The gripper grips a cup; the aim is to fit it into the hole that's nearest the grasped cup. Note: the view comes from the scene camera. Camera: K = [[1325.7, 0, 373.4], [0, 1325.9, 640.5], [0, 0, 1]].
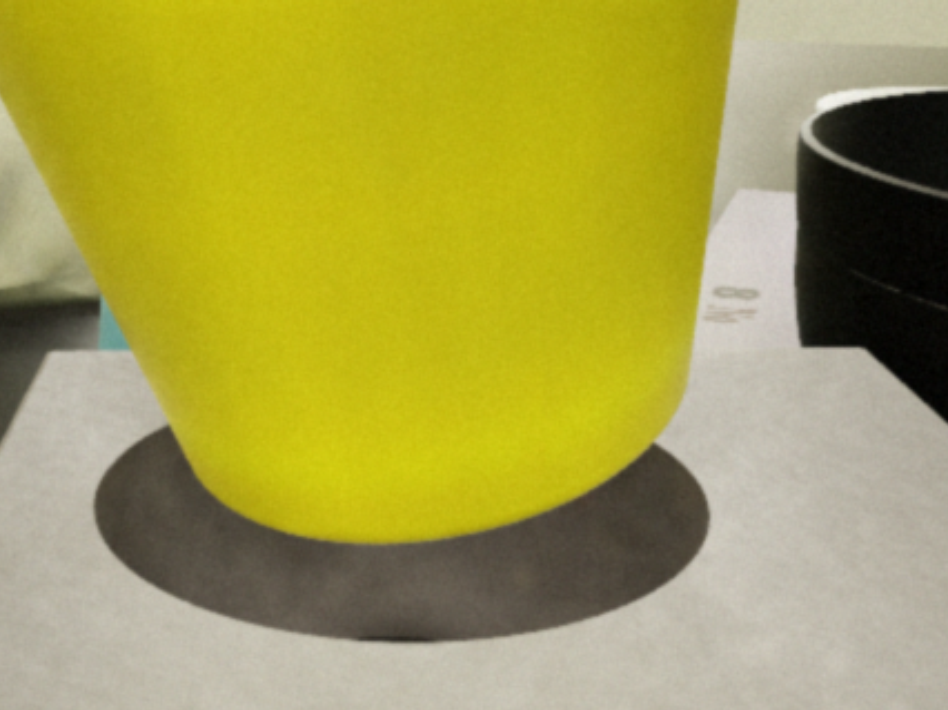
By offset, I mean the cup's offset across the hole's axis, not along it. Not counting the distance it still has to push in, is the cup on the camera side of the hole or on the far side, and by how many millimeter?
On the far side, 5.4 mm.
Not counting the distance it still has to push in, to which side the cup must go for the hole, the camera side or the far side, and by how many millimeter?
To the camera side, 5.4 mm.
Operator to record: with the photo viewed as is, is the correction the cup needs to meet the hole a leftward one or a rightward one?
Leftward
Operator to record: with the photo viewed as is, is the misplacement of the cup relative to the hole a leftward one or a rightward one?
Rightward
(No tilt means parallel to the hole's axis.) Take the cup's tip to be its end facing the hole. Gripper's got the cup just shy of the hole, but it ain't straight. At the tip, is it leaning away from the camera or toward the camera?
Away
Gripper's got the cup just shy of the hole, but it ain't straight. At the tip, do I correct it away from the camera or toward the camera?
Toward
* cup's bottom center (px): (433, 399)
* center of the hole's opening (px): (400, 487)
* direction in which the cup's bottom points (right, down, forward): [0.18, 0.75, 0.64]
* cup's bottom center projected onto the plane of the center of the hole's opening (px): (430, 468)
